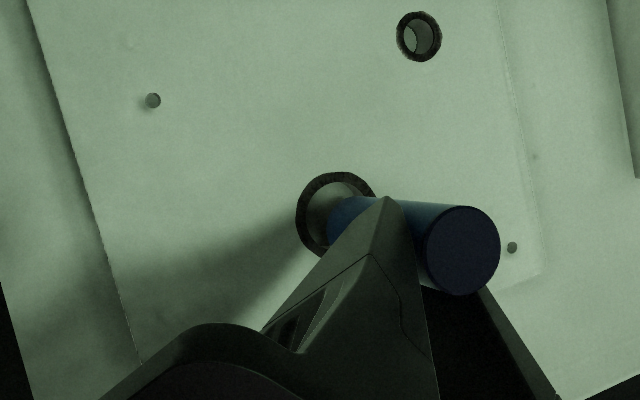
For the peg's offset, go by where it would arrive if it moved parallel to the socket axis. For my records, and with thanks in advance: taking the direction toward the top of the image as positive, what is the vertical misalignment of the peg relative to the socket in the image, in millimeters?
-1.4 mm
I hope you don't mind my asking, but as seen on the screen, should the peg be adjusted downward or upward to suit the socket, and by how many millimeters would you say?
Upward, 1.4 mm
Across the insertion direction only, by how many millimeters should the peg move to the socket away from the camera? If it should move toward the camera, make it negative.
-4.5 mm
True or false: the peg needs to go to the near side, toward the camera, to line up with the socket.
True
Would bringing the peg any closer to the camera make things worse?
No
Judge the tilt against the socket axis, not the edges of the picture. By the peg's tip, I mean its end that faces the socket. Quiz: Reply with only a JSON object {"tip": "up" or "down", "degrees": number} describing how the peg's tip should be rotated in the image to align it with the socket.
{"tip": "up", "degrees": 3}
